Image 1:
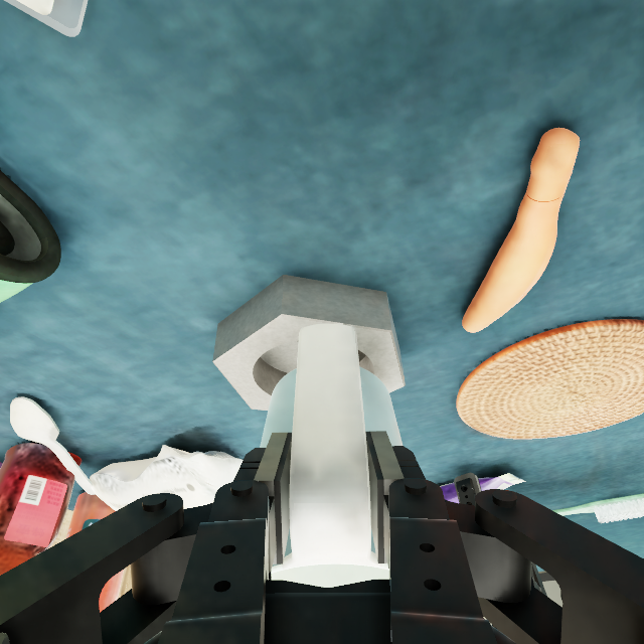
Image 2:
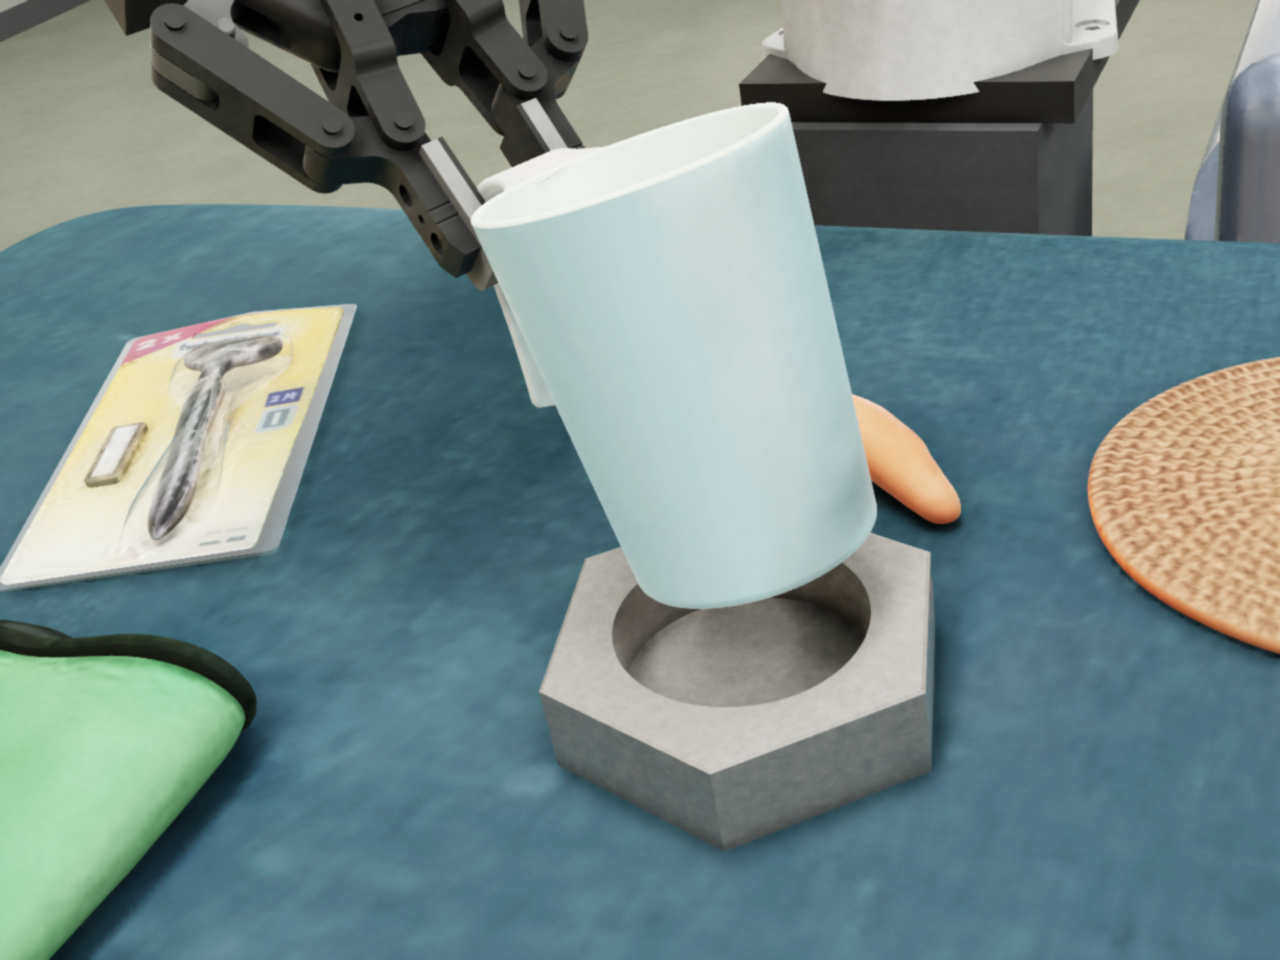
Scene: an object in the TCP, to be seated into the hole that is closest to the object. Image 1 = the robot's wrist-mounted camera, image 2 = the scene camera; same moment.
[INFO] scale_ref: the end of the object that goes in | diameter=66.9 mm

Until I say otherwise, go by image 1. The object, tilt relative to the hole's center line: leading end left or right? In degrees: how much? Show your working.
Leading end at [330, 403]
50 mm back along its center line: [331, 484]
If it were straight, that would be at [334, 497]
The difference has a component of 2.7 px left
At about 2.16 px/mm, that's 2.7 / 2.16 = 1.2 mm
Its tail end leans asin(1.2 / 50) = 1° that way, so its leading end points right
Answer: 1° right

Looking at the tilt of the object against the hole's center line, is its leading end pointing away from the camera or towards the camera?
away

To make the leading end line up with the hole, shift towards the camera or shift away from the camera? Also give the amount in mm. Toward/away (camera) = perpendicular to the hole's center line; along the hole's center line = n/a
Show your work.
Image 1: leading end at [330, 403], hole at [313, 375]
Image 2: leading end at [757, 547], hole at [740, 618]
Let g be the gap along the axis, d the offset away from image 1's camera, and s the offset to the right in image 1
s ≈ 8.9 mm
In image 1 it looks 15.3 mm out along the axis: 0.85 g + 0.53 d - 0.01 s = 15.3
In image 2 it looks 17.2 mm out along the axis: 0.78 g - 0.52 d + 0.34 s = 17.2
Solving: g = 18.1 mm, d = -0.1 mm
Answer: 0.1 mm away

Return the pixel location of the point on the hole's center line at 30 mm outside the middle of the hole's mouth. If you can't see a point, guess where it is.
[314, 424]

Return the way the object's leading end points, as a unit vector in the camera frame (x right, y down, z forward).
[0.01, -0.60, 0.80]

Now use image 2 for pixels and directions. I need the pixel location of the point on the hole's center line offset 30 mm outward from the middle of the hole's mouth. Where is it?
[725, 525]

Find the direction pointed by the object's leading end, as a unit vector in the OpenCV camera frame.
[0.32, 0.88, 0.34]

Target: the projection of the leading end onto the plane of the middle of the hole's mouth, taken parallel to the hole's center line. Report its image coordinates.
[765, 602]

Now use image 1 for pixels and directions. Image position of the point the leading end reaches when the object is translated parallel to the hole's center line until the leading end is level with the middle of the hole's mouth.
[329, 374]

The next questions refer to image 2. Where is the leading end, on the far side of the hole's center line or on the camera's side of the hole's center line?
far side

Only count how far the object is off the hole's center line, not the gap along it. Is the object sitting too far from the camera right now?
Yes
